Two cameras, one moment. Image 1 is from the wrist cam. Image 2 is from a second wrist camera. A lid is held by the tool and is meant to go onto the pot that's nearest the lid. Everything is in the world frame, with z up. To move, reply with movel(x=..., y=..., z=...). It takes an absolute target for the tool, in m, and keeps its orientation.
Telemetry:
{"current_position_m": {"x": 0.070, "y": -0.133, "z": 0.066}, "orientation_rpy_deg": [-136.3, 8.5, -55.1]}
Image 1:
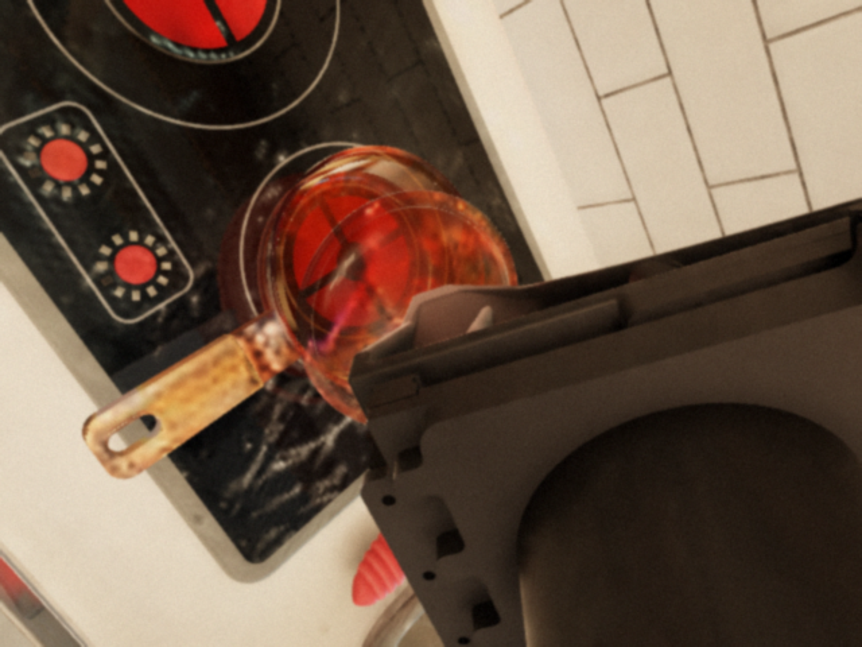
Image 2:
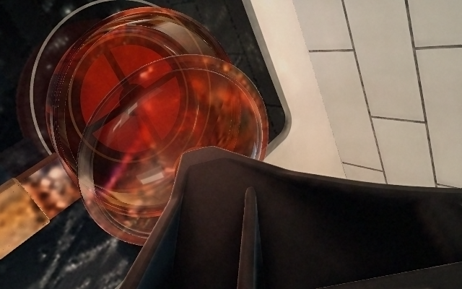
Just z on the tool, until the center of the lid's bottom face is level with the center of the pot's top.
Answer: movel(x=0.070, y=-0.133, z=0.052)
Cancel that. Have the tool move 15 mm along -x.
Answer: movel(x=0.055, y=-0.133, z=0.066)
